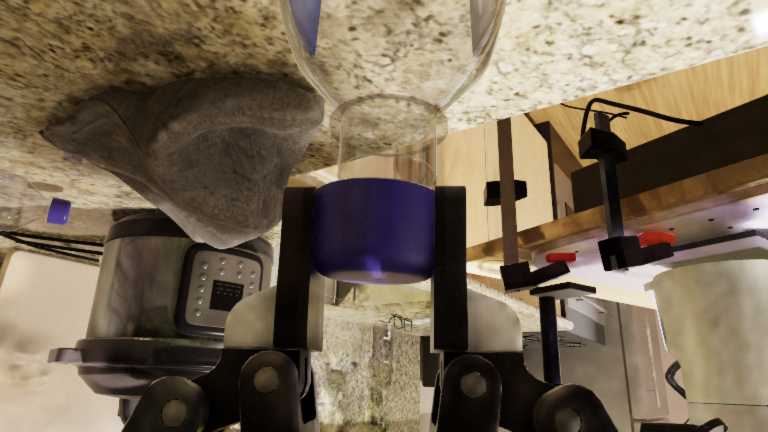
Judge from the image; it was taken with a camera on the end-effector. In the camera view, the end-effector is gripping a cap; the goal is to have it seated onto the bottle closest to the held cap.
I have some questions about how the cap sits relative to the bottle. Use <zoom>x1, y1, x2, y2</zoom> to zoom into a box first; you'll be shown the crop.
<zoom>280, 110, 490, 320</zoom>
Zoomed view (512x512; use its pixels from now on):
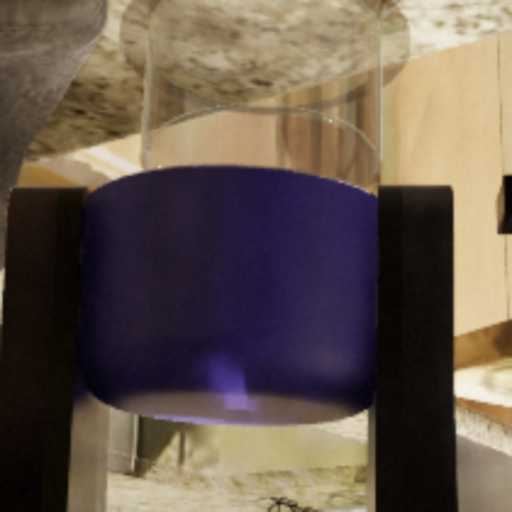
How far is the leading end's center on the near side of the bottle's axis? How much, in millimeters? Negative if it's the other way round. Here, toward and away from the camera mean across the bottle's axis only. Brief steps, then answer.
Leading end at (239, 213), bottle at (260, 166)
Gap along the axis ≈ 6.3 mm
Pushed straight on, it lands at (241, 156)
Its miss has a component of 9.6 px to the near side
Scale that way ≈ 3.84 px/mm
Offset = 9.6 / 3.84 = 2.5 mm
So: 2.5
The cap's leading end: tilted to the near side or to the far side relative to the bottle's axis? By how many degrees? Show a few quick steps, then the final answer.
If it were straight, the cap would be seen about 69° from end-on
It's seen about 73° from end-on
Its tail end leans 73 - 69 = 4° to the far side, so its leading end points to the near side
So: 4° to the near side
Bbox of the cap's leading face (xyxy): [85, 162, 394, 253]
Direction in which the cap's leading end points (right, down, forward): [0.04, -0.97, 0.26]
